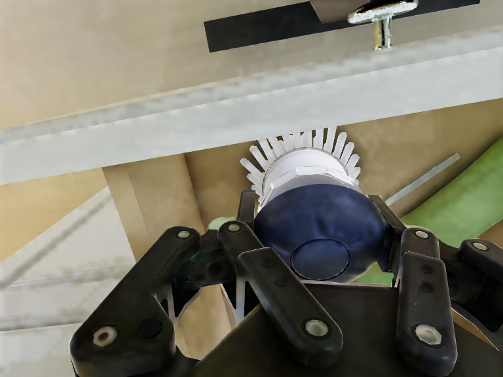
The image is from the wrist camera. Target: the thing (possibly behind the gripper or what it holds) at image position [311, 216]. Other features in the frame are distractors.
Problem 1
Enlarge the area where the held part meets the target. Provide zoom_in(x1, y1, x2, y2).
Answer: zoom_in(230, 90, 450, 310)
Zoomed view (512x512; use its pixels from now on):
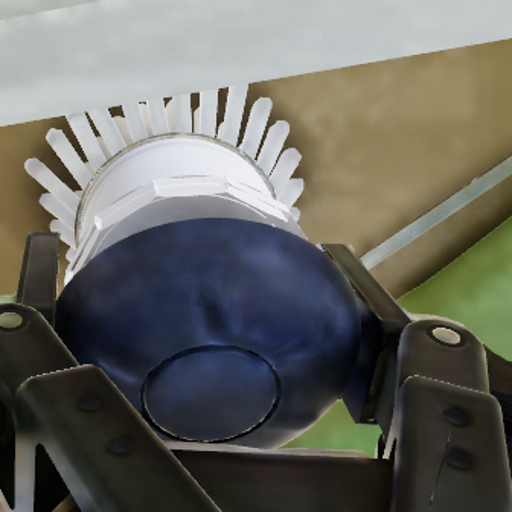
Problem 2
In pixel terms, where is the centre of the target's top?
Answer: (190,293)
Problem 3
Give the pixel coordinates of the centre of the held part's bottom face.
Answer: (199,343)
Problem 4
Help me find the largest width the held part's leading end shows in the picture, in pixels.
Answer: 314 px
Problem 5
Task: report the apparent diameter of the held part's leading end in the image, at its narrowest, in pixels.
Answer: 226 px
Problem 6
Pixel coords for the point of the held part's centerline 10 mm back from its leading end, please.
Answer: (206,381)
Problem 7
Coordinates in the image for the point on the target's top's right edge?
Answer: (317,267)
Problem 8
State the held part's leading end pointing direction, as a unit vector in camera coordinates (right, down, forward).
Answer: [0.02, -0.57, 0.82]
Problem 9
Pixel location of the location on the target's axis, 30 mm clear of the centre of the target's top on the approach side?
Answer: (207,368)
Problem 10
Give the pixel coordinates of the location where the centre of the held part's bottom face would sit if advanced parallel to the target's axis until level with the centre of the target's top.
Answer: (191,307)
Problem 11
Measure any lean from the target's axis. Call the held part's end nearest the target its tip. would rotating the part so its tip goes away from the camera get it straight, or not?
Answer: yes
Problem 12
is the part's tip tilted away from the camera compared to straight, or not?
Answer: no
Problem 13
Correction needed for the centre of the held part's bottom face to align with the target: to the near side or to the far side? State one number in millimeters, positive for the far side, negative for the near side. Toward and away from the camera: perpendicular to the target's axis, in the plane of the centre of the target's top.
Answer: -3
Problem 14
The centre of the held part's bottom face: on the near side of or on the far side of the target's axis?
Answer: Far side
